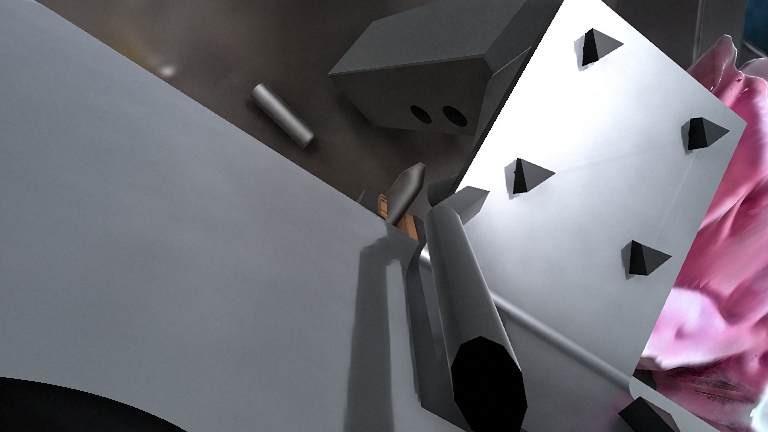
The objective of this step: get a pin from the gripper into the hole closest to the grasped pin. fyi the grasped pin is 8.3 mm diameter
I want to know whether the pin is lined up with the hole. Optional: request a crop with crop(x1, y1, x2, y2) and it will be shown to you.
crop(350, 40, 540, 230)
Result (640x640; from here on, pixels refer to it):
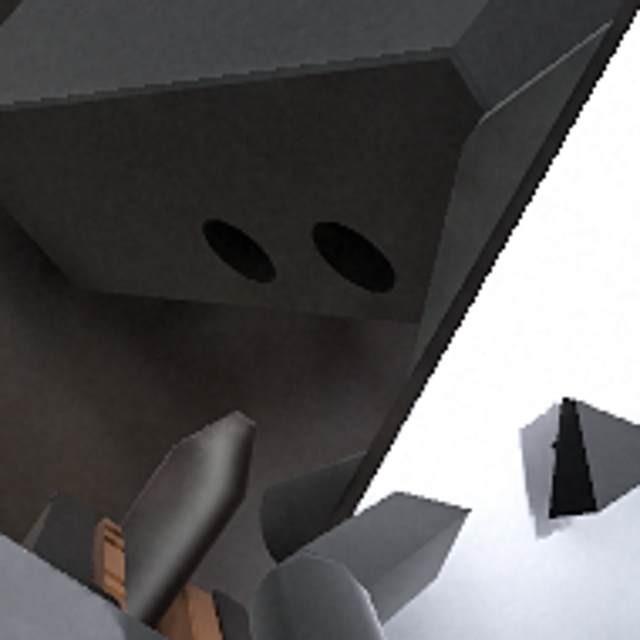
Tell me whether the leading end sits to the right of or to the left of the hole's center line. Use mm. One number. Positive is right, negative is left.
1.2
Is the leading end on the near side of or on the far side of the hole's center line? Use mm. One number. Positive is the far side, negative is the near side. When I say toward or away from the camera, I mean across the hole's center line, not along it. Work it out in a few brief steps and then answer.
Leading end at (246, 418), hole at (353, 257)
Gap along the axis ≈ 17.5 mm
Pushed straight in, it lands at (355, 276)
Its miss has a component of 13.4 px to the far side
Scale that way ≈ 4.72 px/mm
Offset = 13.4 / 4.72 = 2.8 mm
Answer: 2.8
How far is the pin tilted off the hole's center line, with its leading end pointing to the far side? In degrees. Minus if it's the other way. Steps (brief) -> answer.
If it were straight, the pin would be seen about 72° from end-on
It's seen about 95° from end-on
Its tail end leans 95 - 72 = 23° to the far side, so its leading end points to the near side
Answer: -23
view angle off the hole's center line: 65°
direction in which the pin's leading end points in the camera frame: [0.54, -0.80, -0.24]
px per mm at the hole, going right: 10.9
